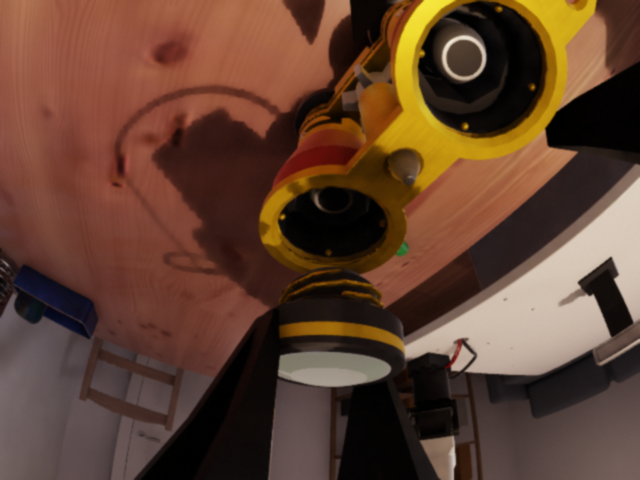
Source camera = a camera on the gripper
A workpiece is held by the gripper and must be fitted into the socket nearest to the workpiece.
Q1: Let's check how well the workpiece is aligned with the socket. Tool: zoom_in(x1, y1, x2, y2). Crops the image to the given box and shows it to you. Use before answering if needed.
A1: zoom_in(230, 180, 500, 450)
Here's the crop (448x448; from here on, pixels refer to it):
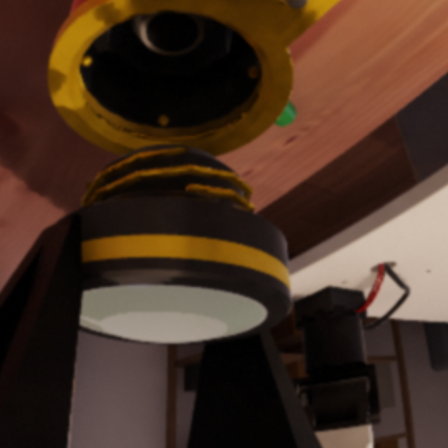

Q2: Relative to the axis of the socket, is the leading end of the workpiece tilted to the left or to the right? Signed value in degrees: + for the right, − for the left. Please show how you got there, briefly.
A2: Leading end at [169, 177]
30 mm back along its center line: [164, 296]
If it were straight, that would be at [167, 295]
The difference has a component of 3.0 px to the left
At about 4.8 px/mm, that's 3.0 / 4.8 = 0.6 mm
Its back end leans asin(0.6 / 30) = 1° that way, so its leading end points to the right
So: 1

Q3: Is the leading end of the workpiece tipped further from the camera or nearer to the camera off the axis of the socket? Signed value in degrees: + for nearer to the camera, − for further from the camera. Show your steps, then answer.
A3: If it were straight, the workpiece would be seen about 57° from end-on
It's seen about 57° from end-on
Its back end leans 57 - 57 = 0°
So: 0

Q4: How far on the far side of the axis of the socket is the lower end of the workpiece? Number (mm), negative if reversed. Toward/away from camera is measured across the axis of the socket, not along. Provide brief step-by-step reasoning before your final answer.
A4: Leading end at [169, 177], socket at [170, 92]
Gap along the axis ≈ 8.1 mm
Pushed straight in, it lands at [169, 149]
Its miss has a component of 57.2 px further from the camera
Scale that way ≈ 2.72 px/mm
Offset = 57.2 / 2.72 = 21.0 mm
So: 21.0

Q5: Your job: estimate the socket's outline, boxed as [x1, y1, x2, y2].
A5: [69, 13, 270, 151]

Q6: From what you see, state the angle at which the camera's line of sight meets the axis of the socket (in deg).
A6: 47°

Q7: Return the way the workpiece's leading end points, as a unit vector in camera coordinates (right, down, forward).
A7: [0.05, -0.74, 0.67]

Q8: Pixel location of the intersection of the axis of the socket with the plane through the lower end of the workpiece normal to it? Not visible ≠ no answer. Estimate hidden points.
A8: [170, 121]
